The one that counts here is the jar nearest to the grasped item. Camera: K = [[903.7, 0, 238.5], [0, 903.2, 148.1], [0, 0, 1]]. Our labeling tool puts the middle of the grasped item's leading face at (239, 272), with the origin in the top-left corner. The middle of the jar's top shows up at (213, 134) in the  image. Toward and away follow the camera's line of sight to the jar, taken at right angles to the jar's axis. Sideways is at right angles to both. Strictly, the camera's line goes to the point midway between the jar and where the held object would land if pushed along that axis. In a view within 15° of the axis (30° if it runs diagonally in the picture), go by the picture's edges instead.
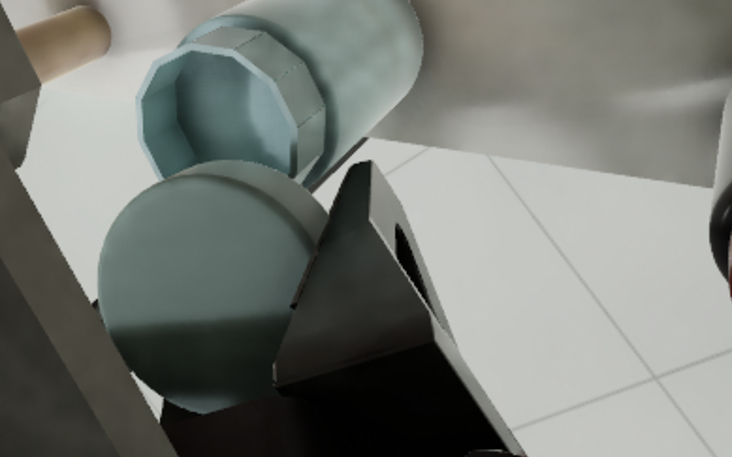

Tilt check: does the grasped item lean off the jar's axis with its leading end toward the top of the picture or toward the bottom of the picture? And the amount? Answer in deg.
3° down

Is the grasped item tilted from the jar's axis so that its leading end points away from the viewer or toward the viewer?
Away

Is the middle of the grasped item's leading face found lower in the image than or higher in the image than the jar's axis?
Lower

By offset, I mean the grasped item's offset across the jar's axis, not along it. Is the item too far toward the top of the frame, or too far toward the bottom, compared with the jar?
Too far toward the bottom
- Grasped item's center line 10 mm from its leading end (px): (219, 289)
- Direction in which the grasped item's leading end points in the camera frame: [0.34, -0.16, 0.93]
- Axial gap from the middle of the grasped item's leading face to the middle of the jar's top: 13.5 mm
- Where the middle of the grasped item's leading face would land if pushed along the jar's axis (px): (271, 239)
